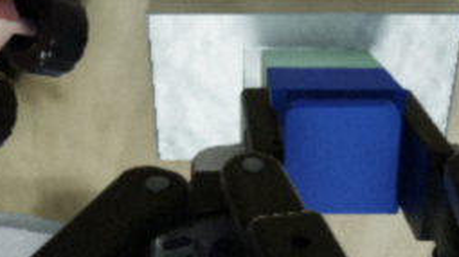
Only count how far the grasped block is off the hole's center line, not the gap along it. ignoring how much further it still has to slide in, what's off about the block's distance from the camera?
it's too close

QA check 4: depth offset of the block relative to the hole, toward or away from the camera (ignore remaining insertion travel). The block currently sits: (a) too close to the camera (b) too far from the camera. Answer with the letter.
a

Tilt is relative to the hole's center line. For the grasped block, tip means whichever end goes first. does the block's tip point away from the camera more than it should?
yes

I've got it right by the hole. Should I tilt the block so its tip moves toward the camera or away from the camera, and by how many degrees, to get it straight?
Tip toward the camera, 13°

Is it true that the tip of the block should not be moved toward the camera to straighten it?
No

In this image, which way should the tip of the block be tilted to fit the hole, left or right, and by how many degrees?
Right, 6 degrees

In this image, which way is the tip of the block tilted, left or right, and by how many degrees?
Left, 6 degrees

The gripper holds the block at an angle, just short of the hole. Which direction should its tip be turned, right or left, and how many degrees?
Right, 6 degrees

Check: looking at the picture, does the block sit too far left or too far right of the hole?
Too far right
